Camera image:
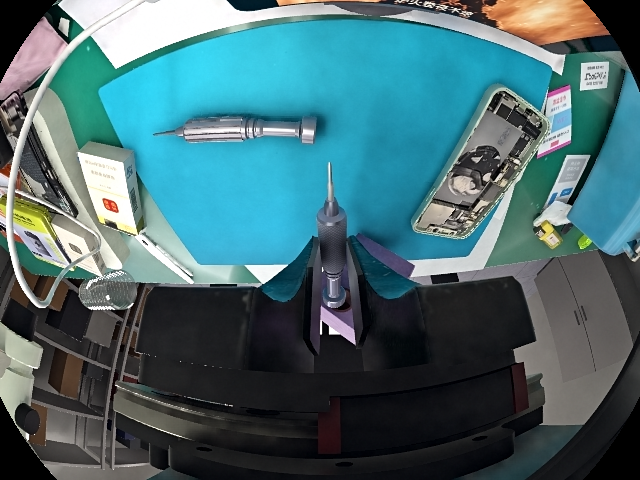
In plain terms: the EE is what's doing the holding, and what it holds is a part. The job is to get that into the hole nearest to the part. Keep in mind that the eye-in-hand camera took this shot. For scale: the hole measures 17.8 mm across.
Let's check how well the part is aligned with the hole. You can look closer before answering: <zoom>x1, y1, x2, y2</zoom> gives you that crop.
<zoom>270, 230, 370, 330</zoom>
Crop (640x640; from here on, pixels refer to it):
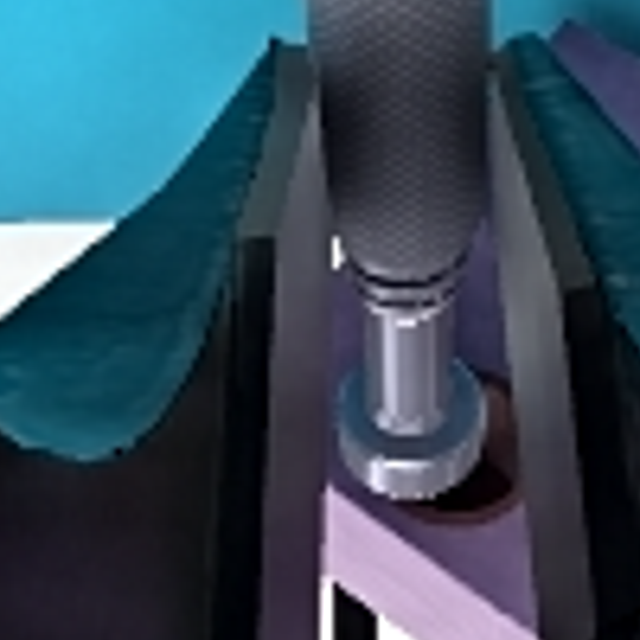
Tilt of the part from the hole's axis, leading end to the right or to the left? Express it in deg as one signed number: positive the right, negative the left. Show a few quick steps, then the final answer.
Leading end at [411, 439]
50 mm back along its center line: [403, 168]
If it were straight, that would be at [406, 218]
The difference has a component of 3.6 px to the left
At about 10.64 px/mm, that's 3.6 / 10.64 = 0.3 mm
Its back end leans asin(0.3 / 50) = 0° that way
Answer: 0
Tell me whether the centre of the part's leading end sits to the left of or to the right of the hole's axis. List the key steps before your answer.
Leading end at [411, 439], hole at [457, 445]
Gap along the axis ≈ 2.5 mm
Pushed straight in, it lands at [411, 447]
Its miss has a component of 46.1 px to the left
Scale that way ≈ 8.24 px/mm
Offset = 46.1 / 8.24 = 5.6 mm
Answer: left
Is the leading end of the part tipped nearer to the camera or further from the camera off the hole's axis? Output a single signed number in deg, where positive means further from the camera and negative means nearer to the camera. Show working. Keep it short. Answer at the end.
If it were straight, the part would be seen about 24° from end-on
It's seen about 31° from end-on
Its back end leans 31 - 24 = 7° further from the camera, so its leading end points nearer to the camera
Answer: -7
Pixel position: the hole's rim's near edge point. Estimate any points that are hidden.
[456, 512]
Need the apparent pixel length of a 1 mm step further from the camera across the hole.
7.5
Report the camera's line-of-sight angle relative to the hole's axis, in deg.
24°
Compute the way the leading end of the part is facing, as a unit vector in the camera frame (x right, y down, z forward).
[0.06, 0.70, 0.71]
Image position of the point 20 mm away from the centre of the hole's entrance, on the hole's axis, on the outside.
[460, 372]
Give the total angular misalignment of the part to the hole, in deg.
7°
